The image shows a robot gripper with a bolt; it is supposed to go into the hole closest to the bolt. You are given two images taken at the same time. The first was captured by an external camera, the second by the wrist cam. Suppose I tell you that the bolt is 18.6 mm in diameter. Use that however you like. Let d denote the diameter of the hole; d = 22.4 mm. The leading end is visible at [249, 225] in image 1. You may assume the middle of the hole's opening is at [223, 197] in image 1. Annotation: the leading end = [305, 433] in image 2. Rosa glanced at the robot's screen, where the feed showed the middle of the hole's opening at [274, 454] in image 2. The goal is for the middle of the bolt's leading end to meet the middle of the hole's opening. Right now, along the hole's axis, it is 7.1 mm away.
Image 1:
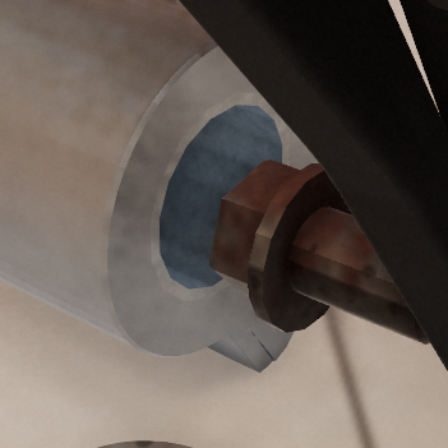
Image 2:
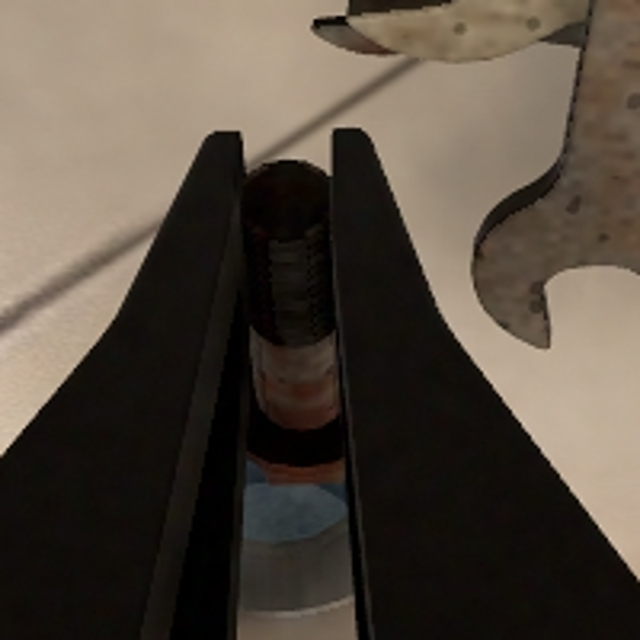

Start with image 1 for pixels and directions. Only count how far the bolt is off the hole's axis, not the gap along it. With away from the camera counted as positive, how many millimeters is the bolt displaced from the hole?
-4 mm

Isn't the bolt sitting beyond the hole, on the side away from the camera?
No
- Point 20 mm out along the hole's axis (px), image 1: [364, 256]
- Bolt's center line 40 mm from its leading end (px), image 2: [287, 216]
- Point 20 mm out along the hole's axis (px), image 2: [267, 357]
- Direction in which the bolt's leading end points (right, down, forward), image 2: [0.11, 0.64, 0.76]
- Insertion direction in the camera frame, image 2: [0.09, 0.65, 0.75]
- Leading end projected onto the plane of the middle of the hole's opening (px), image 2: [306, 466]
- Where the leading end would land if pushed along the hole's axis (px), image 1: [201, 204]

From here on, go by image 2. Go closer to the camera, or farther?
Farther.

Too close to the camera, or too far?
Too close.
